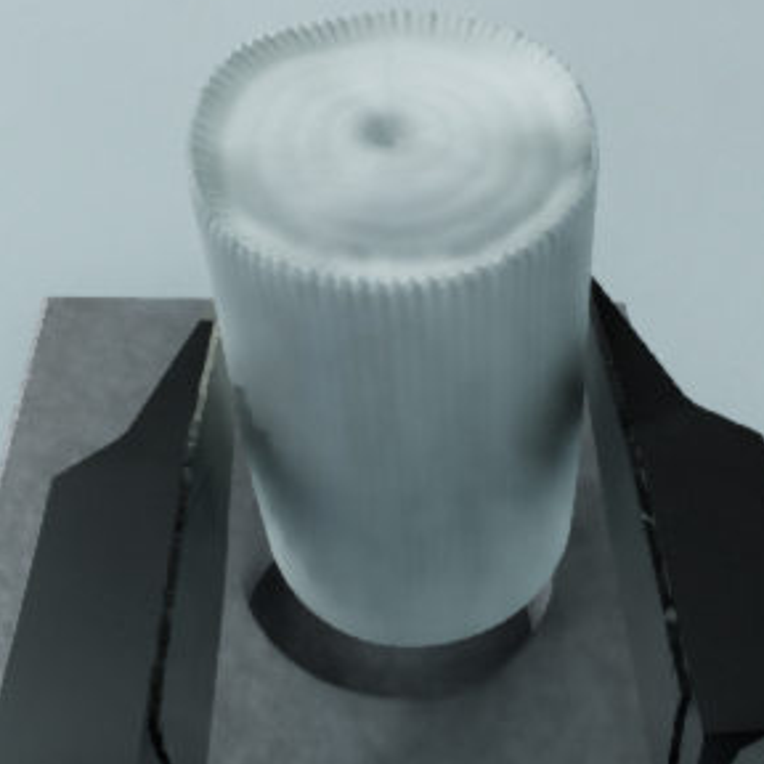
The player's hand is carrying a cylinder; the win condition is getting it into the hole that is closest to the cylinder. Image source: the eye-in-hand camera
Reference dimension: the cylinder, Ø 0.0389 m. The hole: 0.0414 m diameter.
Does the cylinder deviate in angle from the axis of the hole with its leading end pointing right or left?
Right
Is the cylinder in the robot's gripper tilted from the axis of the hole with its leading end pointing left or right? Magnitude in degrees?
Right, 6°
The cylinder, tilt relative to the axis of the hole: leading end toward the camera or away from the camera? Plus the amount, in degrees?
Away, 7°
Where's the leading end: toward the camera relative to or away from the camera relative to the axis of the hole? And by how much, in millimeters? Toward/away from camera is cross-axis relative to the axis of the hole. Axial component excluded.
Away, 0.5 mm
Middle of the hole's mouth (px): [397, 548]
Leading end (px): [418, 507]
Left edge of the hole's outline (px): [237, 531]
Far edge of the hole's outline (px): [410, 427]
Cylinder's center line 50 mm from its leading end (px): [397, 228]
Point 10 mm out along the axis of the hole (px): [402, 499]
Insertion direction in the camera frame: [-0.08, 0.77, 0.63]
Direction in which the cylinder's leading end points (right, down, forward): [0.03, 0.69, 0.72]
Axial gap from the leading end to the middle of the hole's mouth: 8.0 mm
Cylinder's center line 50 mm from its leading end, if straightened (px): [454, 189]
